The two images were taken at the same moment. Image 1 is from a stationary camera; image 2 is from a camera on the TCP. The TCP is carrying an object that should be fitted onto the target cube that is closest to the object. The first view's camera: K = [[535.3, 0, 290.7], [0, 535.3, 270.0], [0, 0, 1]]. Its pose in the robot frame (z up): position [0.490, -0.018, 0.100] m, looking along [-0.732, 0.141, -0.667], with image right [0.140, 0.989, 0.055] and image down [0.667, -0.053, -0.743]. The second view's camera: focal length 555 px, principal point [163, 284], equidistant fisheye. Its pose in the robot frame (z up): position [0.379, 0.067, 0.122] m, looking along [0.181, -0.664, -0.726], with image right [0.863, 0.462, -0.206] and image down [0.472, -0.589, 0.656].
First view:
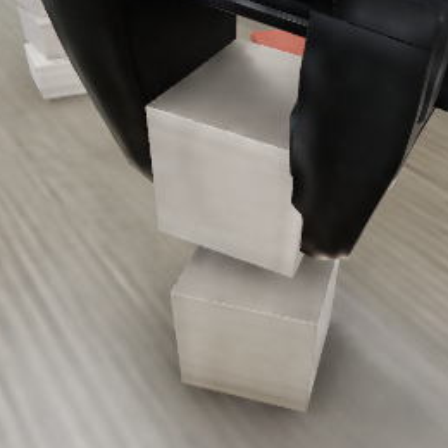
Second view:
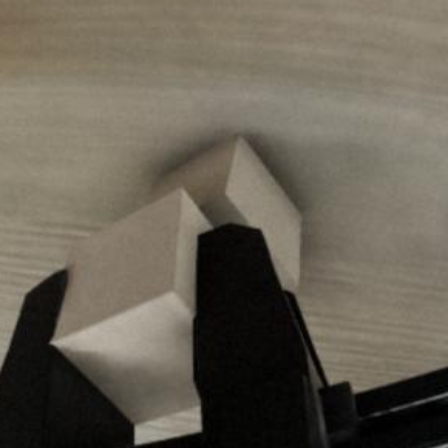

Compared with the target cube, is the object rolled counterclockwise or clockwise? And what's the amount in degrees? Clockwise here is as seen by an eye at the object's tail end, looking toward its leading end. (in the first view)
Clockwise, 6°
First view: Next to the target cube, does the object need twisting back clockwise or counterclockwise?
counterclockwise
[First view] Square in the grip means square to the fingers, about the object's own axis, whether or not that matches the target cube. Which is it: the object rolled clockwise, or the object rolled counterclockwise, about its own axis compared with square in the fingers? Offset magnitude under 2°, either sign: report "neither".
Counterclockwise
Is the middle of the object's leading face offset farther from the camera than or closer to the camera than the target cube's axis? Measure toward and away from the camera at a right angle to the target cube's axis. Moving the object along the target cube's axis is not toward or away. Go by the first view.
Farther
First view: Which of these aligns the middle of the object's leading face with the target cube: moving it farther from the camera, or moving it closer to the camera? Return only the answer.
Closer
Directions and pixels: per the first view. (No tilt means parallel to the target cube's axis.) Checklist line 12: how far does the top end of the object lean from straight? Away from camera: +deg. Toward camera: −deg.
-7°
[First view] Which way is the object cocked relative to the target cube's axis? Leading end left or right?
Left
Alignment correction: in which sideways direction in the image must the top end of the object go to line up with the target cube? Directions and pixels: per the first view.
Left
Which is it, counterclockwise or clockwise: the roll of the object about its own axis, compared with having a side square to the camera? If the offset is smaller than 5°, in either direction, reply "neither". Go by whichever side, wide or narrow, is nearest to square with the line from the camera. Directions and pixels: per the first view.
Clockwise
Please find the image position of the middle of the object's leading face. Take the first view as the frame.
[252, 209]
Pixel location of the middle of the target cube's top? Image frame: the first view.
[263, 259]
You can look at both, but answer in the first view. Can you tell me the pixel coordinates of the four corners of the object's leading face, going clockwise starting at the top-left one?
[220, 153], [335, 190], [292, 279], [158, 231]
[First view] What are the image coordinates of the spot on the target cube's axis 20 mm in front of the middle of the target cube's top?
[265, 174]
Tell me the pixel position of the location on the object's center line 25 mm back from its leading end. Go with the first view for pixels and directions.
[260, 105]
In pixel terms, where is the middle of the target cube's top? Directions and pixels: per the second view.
[210, 268]
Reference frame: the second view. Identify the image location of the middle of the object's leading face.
[162, 262]
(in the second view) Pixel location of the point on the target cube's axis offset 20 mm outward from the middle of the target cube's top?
[196, 333]
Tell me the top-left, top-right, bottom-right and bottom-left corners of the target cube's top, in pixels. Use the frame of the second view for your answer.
[122, 250], [225, 192], [300, 286], [199, 329]
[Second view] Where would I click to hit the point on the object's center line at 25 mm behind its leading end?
[152, 354]
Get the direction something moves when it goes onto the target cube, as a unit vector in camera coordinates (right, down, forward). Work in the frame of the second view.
[0.21, -0.66, 0.73]
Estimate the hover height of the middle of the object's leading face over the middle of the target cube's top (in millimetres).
4.9 mm
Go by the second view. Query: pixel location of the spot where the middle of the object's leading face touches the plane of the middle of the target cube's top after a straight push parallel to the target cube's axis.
[167, 248]
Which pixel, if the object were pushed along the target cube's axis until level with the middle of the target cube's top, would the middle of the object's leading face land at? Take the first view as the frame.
[252, 228]
